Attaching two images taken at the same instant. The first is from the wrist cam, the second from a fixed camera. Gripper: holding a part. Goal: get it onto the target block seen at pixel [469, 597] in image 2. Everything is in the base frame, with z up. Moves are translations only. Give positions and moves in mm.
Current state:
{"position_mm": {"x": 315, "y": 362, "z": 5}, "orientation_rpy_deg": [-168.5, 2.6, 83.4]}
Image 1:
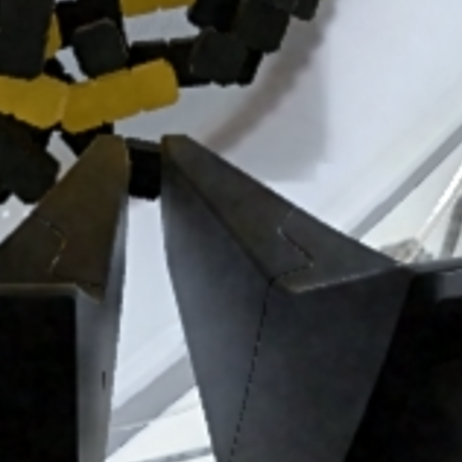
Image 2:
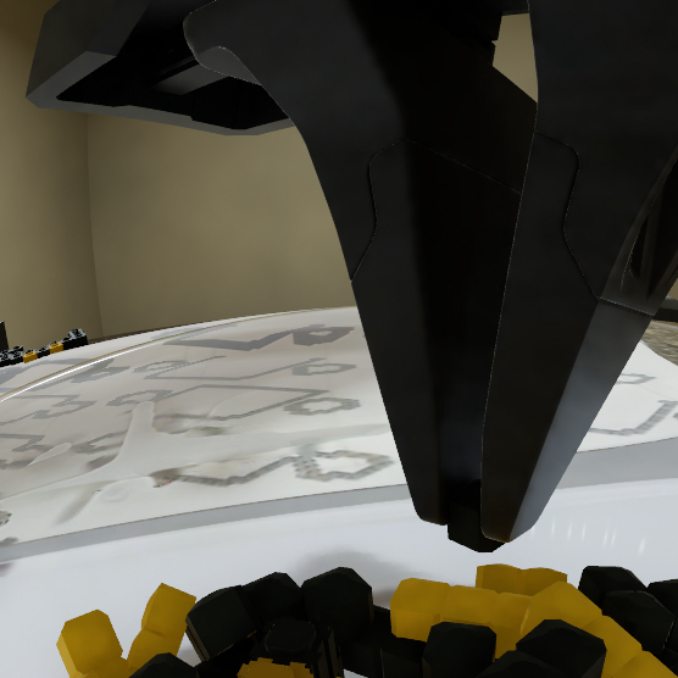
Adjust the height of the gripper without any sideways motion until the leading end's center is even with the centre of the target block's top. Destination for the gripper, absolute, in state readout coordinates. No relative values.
{"x": 315, "y": 362, "z": 1}
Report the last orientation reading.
[-168.5, 2.6, 83.4]
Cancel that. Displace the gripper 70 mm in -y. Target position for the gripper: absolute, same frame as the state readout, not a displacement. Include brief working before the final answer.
Now at {"x": 315, "y": 362, "z": 5}
Move by {"x": 0, "y": -70, "z": 0}
x: 315 + 0 = 315
y: 362 - 70 = 292
z: 5 + 0 = 5
So: {"x": 315, "y": 292, "z": 5}
